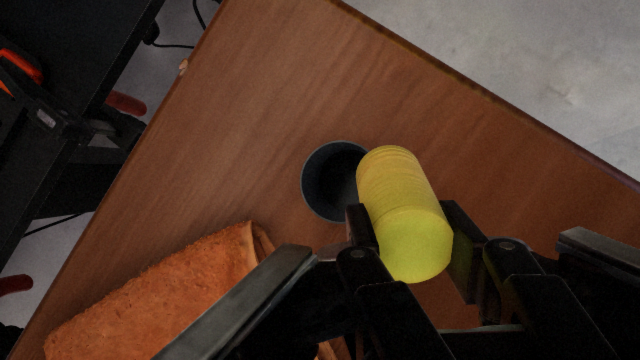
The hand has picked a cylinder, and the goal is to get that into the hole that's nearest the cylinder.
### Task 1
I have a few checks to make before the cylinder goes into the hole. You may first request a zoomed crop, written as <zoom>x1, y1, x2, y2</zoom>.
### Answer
<zoom>240, 30, 550, 340</zoom>
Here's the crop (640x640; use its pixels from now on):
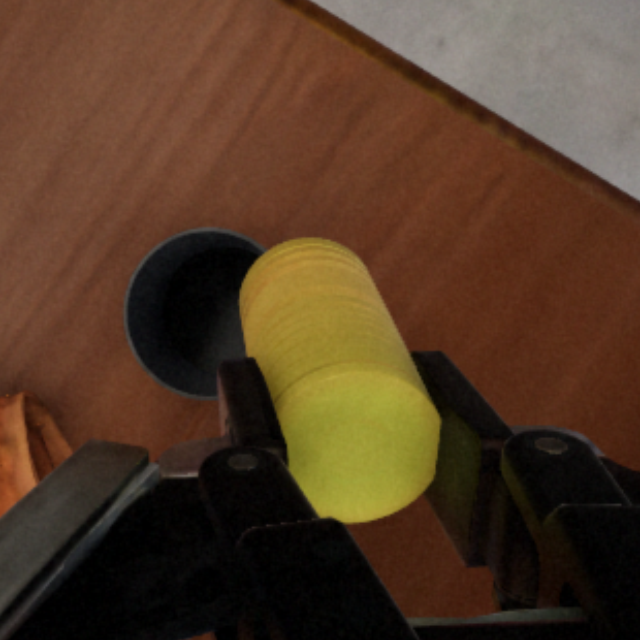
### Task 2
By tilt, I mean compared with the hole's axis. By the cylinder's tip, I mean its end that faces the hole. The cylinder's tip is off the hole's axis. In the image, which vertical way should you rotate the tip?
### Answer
Down
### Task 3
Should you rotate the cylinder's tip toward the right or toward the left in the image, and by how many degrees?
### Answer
Toward the right, 7°
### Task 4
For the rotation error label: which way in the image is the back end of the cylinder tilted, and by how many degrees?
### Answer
Right, 7°
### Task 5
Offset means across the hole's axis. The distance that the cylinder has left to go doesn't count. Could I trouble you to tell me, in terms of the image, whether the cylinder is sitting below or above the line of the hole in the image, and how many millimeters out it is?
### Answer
Above, 3.7 mm
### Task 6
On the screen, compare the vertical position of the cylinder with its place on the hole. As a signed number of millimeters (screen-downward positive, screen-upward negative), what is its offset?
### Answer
-3.7 mm
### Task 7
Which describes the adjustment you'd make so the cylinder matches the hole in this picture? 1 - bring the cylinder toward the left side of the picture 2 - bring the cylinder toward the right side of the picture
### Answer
1
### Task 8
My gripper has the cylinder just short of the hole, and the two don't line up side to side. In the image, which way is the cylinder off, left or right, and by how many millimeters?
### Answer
Right, 24.2 mm
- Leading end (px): (305, 299)
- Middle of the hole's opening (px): (208, 314)
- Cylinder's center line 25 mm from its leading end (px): (322, 352)
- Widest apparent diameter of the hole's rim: 165 px
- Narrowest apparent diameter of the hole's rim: 162 px
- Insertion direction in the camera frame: [0.14, -0.01, 0.99]
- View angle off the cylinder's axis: 26°
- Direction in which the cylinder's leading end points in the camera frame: [0.00, -0.43, 0.90]
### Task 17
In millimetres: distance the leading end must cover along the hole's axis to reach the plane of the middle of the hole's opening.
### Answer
Hard to tell from nearly end-on: probably 11 to 35 mm. A look from the side would settle it.
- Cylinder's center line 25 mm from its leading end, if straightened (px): (306, 299)
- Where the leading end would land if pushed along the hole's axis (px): (304, 299)
